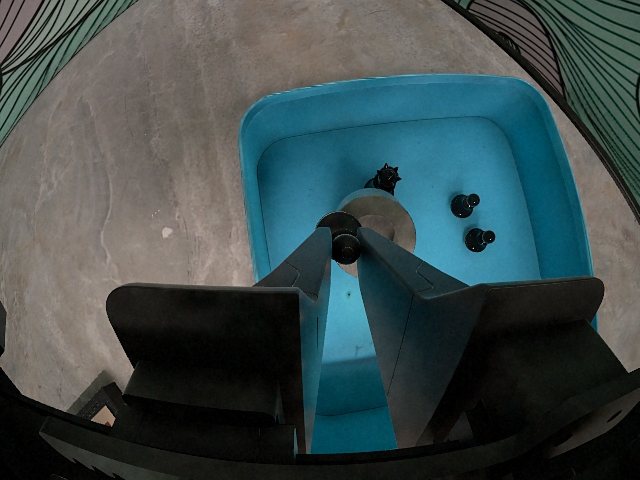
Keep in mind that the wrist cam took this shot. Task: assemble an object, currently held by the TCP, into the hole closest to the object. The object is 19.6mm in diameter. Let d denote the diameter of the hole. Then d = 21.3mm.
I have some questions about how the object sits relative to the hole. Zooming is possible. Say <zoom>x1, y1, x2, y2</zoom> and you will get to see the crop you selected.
<zoom>190, 150, 400, 360</zoom>
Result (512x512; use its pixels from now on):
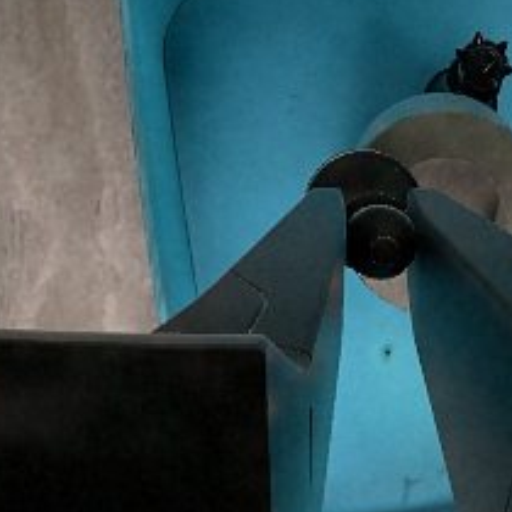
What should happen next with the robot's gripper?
Swing the object's tail end 9 deg to the left and 4 deg toward the bottom of the picture, pivoting on its leading end. Move the object 14.3 mm to the right and 2.5 mm toward the bottom of the picture. Then push it straight in.
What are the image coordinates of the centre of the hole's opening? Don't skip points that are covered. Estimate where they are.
(445, 218)
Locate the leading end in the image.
(361, 205)
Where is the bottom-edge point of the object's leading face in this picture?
(360, 261)
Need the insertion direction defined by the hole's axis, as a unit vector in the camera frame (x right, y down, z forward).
[0.12, -0.27, 0.96]
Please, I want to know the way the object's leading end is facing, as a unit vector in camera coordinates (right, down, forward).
[-0.03, -0.19, 0.98]
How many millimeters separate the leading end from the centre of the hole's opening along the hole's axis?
2.3 mm
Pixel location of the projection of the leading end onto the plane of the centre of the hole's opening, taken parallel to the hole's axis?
(362, 202)
